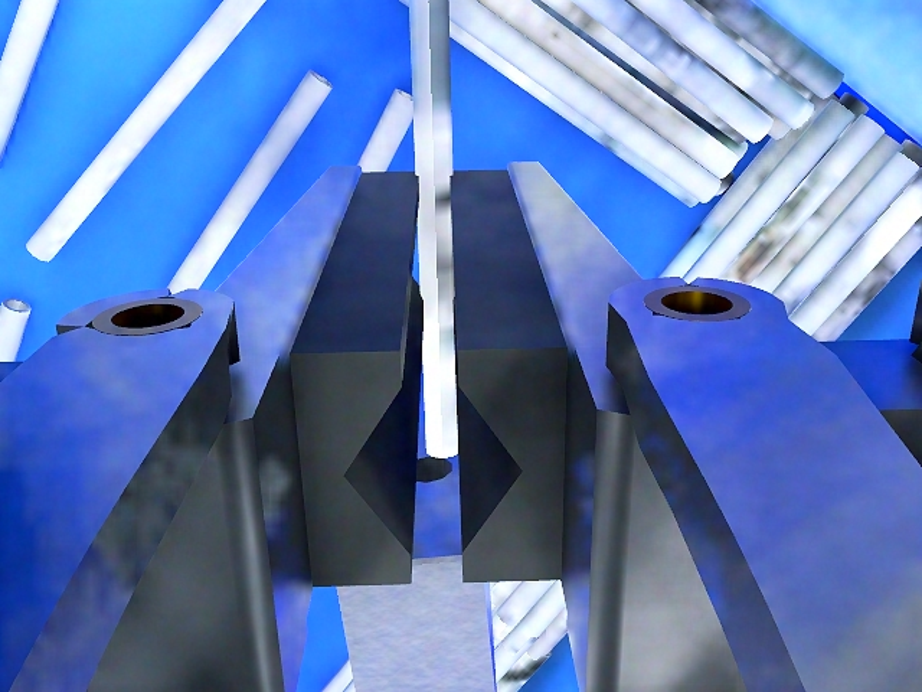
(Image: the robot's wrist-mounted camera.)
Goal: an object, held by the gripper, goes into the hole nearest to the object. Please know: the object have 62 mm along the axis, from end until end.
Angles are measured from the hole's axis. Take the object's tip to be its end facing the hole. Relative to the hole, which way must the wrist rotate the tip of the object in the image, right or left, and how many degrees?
Right, 4 degrees
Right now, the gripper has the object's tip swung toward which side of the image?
Left
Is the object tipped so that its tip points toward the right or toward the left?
Its tip points toward the left.
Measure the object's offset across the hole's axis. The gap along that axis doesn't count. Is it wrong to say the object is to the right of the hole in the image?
No
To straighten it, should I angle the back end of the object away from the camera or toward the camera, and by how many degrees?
Toward the camera, 2 degrees
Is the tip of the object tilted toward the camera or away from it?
toward
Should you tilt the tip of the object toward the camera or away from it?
away
